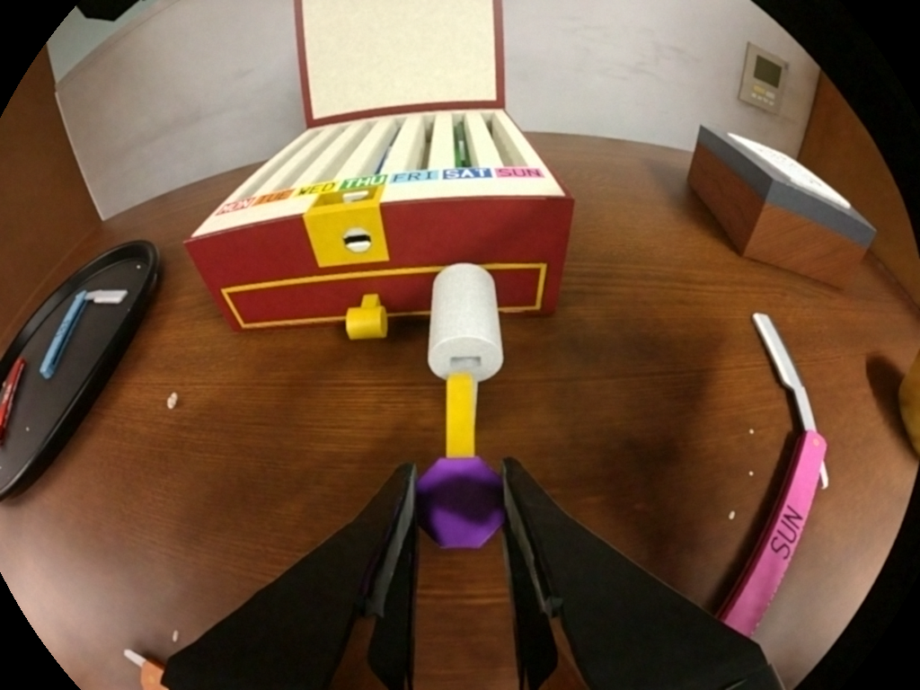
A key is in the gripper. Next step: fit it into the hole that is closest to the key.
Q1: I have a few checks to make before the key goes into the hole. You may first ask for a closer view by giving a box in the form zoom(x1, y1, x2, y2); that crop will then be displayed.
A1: zoom(390, 330, 540, 480)
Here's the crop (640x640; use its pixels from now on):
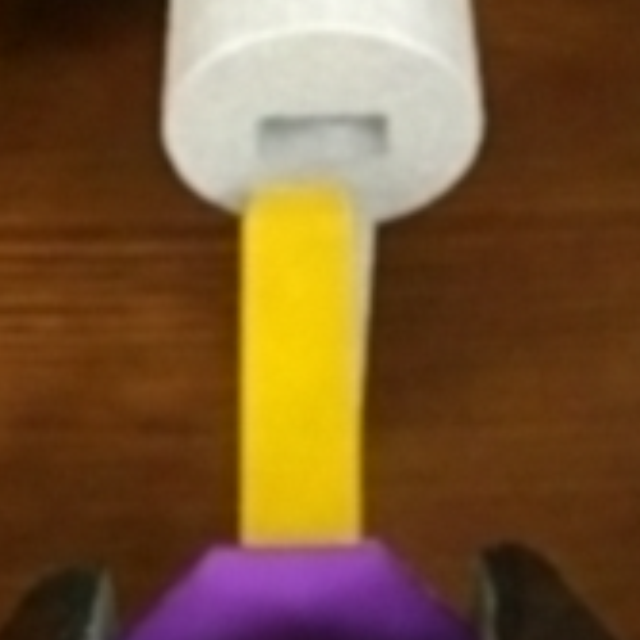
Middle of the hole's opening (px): [323, 137]
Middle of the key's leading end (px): [298, 188]
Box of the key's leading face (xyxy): [251, 179, 346, 196]
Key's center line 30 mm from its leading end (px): [302, 587]
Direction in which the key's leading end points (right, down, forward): [-0.01, -0.88, 0.47]
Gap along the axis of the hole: 4.9 mm
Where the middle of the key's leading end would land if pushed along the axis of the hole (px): [298, 137]
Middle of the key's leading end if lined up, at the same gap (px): [324, 188]

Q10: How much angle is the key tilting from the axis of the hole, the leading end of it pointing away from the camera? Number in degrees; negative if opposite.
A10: -13

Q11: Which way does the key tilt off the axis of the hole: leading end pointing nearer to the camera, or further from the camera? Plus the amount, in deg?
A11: Nearer, 13°

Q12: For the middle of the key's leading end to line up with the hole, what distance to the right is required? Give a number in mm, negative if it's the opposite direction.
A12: +1.9

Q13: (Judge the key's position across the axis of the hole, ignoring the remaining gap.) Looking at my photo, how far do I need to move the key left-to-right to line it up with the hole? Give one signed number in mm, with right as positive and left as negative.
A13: +1.9 mm

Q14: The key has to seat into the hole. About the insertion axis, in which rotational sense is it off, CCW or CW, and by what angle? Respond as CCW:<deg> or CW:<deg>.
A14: CCW:6

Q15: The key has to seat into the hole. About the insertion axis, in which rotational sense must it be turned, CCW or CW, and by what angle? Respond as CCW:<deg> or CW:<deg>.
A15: CW:6
